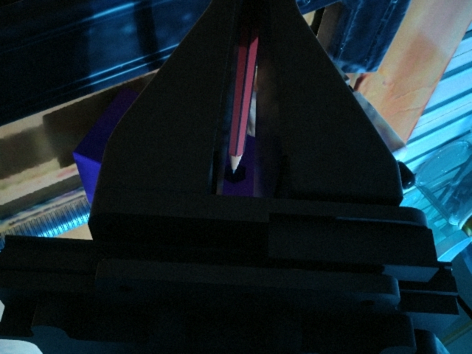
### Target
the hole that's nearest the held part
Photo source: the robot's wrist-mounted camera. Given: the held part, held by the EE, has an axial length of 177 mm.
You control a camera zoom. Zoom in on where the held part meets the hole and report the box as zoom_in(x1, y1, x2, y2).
zoom_in(180, 110, 280, 210)
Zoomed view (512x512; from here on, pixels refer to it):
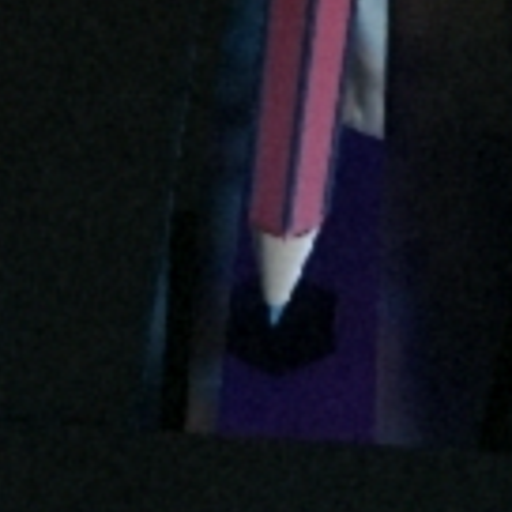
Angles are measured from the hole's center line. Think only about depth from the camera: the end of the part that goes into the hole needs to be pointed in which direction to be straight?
Toward the camera
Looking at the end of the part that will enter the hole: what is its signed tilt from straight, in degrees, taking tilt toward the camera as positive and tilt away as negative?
-7°
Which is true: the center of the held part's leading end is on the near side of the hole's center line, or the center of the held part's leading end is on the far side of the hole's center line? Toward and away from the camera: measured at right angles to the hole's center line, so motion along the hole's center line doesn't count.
Near side
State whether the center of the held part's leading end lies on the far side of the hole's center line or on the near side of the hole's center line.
Near side
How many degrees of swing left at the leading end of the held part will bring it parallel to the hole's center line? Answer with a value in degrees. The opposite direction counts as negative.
-1
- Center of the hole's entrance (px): (278, 321)
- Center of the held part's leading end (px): (272, 322)
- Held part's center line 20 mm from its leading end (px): (286, 204)
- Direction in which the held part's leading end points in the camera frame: [-0.06, 0.45, 0.89]
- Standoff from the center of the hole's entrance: 0.9 mm
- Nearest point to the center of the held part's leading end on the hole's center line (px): (278, 315)
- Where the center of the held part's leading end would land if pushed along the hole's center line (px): (272, 328)
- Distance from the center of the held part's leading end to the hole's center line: 0.9 mm
